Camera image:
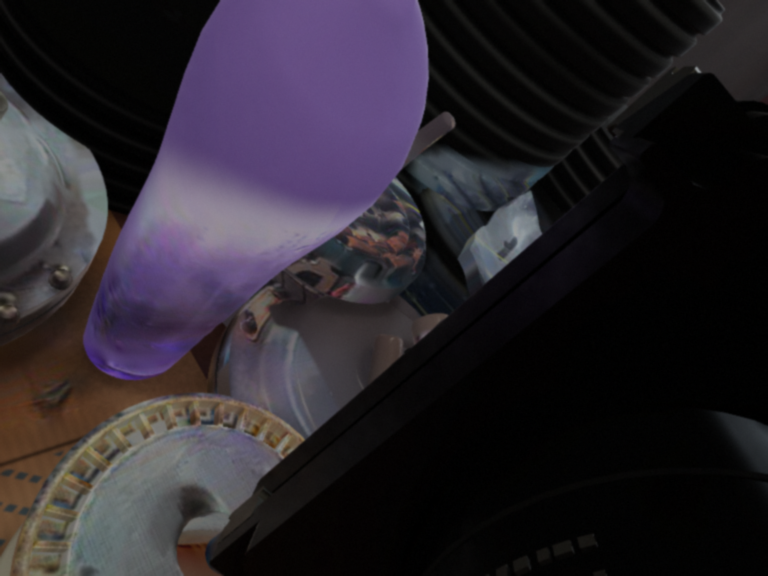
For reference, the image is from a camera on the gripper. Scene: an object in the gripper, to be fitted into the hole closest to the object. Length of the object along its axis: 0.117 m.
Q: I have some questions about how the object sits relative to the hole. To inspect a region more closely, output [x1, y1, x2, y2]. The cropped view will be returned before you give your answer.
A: [150, 426, 300, 576]
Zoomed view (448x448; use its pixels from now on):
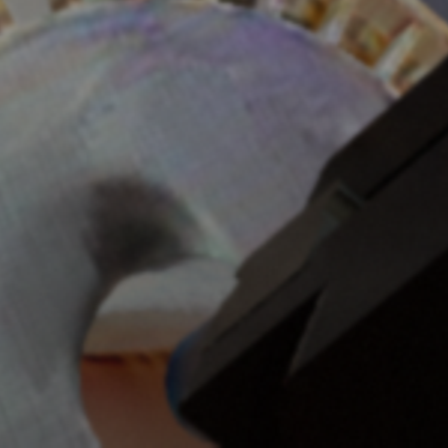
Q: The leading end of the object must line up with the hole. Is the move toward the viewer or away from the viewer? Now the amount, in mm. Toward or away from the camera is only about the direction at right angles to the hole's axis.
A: 0.3 mm toward
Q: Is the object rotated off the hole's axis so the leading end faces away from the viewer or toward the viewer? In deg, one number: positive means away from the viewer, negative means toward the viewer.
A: -12
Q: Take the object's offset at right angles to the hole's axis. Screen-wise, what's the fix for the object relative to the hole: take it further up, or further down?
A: Take it further up on the screen.
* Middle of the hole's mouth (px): (189, 366)
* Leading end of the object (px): (214, 386)
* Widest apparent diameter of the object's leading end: 118 px
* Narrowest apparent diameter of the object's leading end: 98 px
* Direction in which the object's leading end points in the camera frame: [-0.67, 0.61, 0.43]
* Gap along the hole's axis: 3.2 mm
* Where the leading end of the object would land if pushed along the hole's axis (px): (203, 392)
